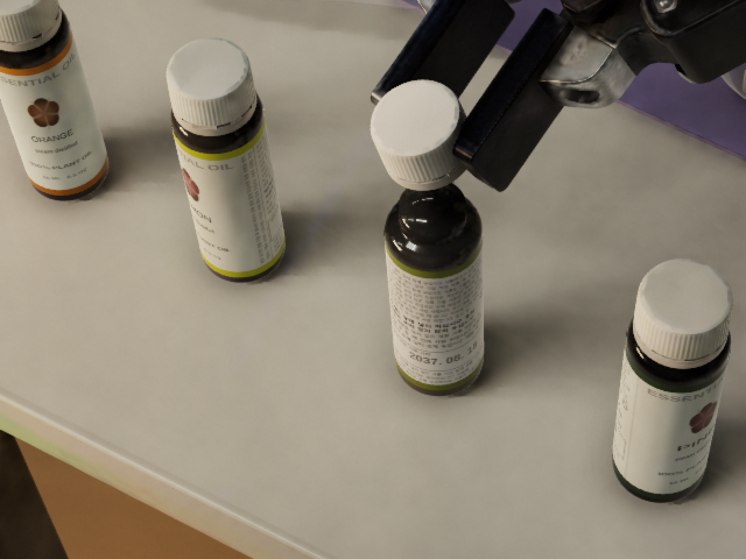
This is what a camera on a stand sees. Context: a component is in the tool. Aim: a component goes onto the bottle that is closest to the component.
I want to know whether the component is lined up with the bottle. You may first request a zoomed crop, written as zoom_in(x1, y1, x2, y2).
zoom_in(310, 60, 530, 280)
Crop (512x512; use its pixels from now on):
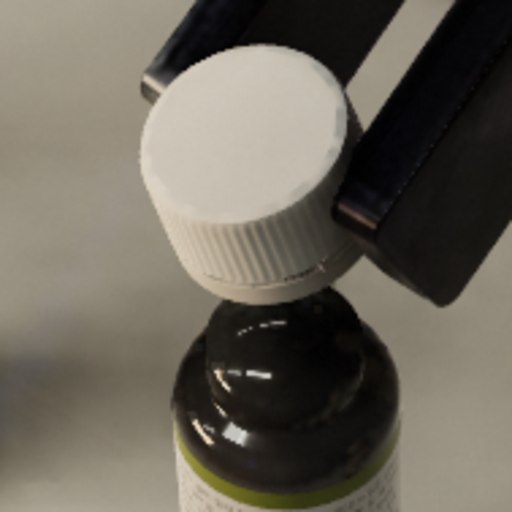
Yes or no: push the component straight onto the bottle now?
No. Tilt the component's tail end 13° to the right and 4° away from the viewer, pivoting on its leading end. Then guide it straight on.
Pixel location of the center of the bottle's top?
(284, 338)
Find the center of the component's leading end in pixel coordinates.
(278, 212)
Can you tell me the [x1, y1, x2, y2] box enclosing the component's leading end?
[173, 121, 385, 305]
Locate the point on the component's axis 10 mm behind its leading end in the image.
(252, 154)
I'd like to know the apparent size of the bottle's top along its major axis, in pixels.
157
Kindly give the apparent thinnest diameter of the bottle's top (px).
126
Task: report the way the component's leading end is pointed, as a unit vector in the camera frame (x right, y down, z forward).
[0.27, 0.49, 0.83]
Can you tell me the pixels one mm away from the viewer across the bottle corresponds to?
7.9
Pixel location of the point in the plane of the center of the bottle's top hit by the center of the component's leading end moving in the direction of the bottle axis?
(284, 341)
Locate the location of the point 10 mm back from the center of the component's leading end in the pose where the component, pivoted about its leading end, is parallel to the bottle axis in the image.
(275, 146)
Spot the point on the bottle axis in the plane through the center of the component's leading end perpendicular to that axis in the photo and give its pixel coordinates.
(278, 208)
